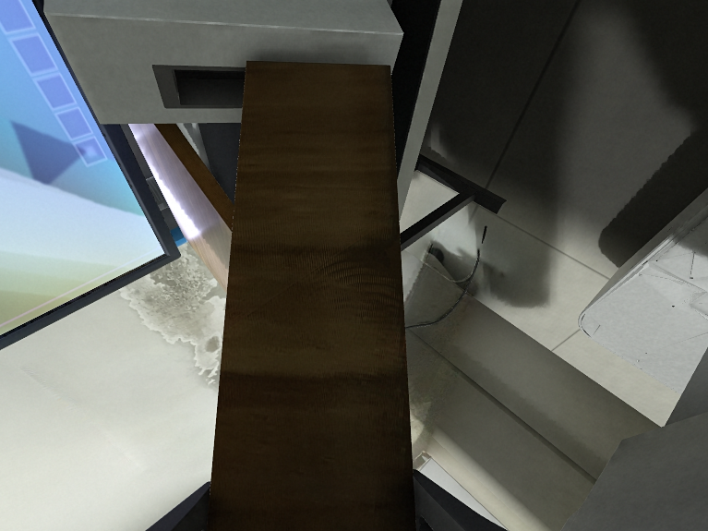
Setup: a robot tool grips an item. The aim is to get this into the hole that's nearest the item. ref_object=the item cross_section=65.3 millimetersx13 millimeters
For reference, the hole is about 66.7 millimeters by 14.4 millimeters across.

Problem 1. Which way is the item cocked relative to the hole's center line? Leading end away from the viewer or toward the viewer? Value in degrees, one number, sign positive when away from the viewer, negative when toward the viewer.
-2
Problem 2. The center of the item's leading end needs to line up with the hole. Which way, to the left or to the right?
left
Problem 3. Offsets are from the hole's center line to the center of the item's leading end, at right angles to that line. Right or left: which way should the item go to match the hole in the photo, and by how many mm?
Left, 34 mm
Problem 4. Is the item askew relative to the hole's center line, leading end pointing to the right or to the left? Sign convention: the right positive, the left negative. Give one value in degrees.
15
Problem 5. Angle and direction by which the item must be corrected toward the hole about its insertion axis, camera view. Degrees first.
8° clockwise
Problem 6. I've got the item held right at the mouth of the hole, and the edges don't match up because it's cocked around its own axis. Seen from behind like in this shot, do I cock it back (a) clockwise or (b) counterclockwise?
a
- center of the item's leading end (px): (318, 78)
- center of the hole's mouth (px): (248, 89)
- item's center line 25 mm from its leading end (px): (318, 120)
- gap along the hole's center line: 10 mm
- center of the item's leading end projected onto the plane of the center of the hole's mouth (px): (313, 64)
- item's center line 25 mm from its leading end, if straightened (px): (332, 114)
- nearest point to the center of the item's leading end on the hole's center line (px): (251, 103)
